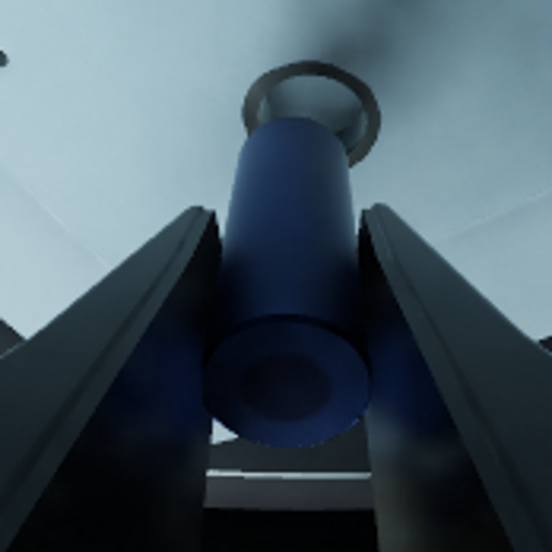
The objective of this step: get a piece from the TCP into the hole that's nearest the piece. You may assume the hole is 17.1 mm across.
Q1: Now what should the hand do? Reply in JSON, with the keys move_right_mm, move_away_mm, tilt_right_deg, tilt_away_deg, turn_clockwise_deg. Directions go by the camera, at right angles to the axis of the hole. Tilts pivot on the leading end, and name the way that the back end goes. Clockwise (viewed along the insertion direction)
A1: {"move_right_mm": 1.9, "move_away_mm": -0.1, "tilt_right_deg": -3, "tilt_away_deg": 16, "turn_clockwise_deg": 0}
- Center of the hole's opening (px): (312, 120)
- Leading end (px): (292, 166)
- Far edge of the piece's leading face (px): (286, 215)
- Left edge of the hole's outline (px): (258, 113)
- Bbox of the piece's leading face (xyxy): [237, 115, 347, 215]
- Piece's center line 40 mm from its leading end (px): (288, 328)
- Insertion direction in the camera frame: [0.09, -0.58, 0.81]
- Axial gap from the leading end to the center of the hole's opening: 11.9 mm
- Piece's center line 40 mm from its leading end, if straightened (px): (256, 397)
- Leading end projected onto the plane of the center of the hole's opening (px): (300, 119)
